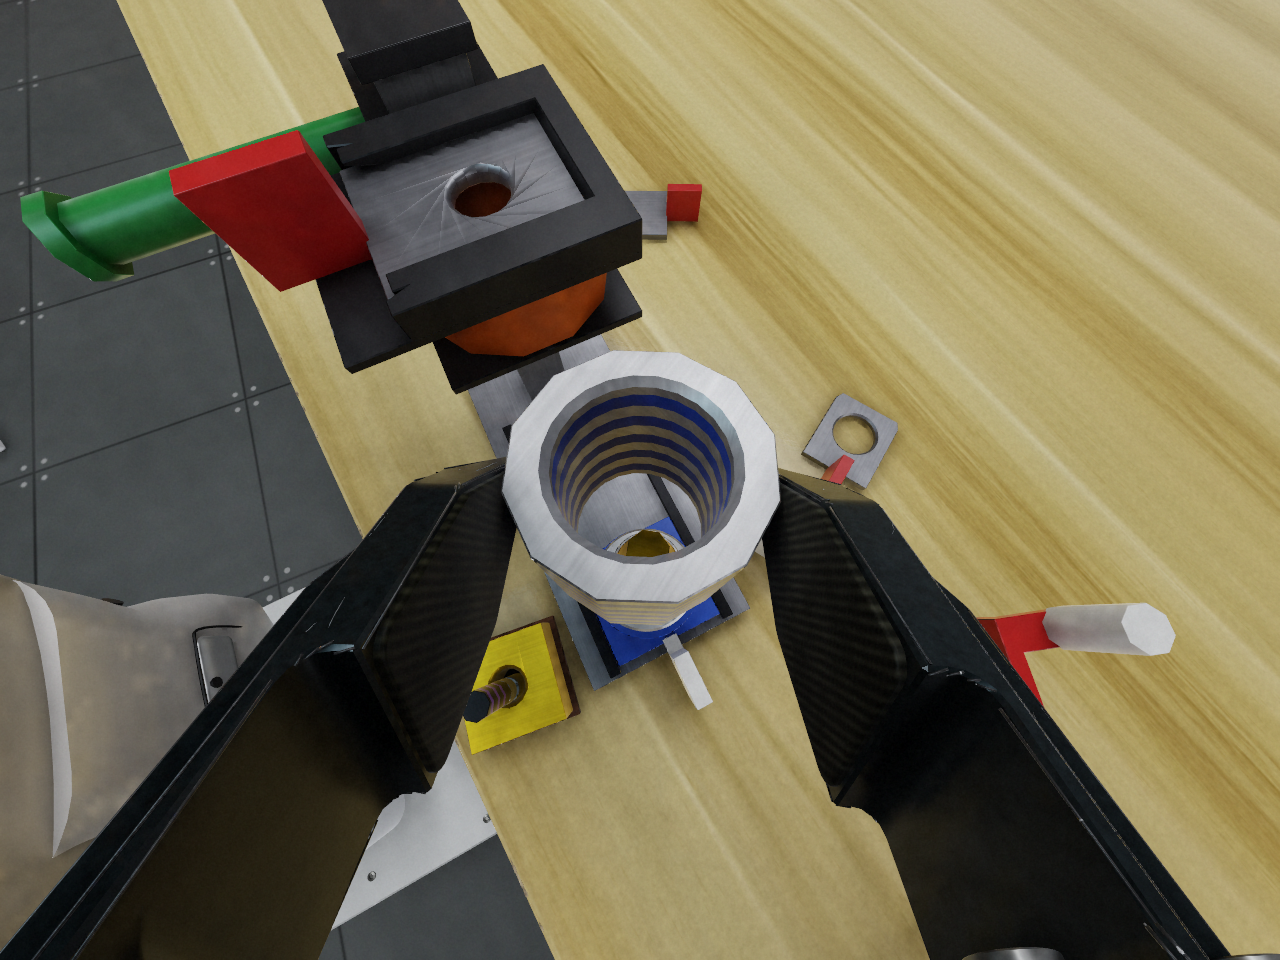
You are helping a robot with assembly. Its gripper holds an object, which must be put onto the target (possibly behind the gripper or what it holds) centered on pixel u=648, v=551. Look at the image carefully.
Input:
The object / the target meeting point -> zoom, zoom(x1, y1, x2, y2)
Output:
zoom(460, 390, 760, 690)
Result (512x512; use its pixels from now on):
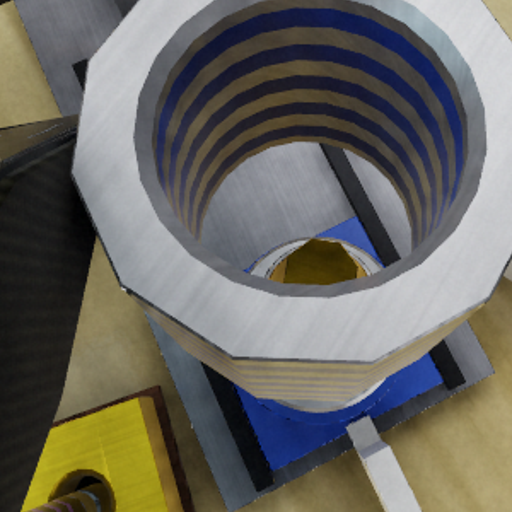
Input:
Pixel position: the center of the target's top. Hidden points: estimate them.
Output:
(320, 275)
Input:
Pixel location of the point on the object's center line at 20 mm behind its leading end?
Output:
(307, 199)
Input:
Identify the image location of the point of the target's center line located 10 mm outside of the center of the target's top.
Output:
(321, 265)
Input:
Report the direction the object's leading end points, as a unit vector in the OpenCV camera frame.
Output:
[-0.01, 0.38, 0.93]
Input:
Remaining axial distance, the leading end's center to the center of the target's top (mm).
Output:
Unclear from nearly end-on: roughly 0 to 14 mm. A side view would help.
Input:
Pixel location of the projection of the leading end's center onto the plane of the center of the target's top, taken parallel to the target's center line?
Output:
(306, 249)
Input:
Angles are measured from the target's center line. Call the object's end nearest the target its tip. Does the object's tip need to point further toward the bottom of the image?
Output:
No
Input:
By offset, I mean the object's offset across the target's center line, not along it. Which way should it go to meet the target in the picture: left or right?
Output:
Right
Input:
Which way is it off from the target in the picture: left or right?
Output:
Left
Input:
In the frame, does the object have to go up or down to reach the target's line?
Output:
It has to go down in the frame.
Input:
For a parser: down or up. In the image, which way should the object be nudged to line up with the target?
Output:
down
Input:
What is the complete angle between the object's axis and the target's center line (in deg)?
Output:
5
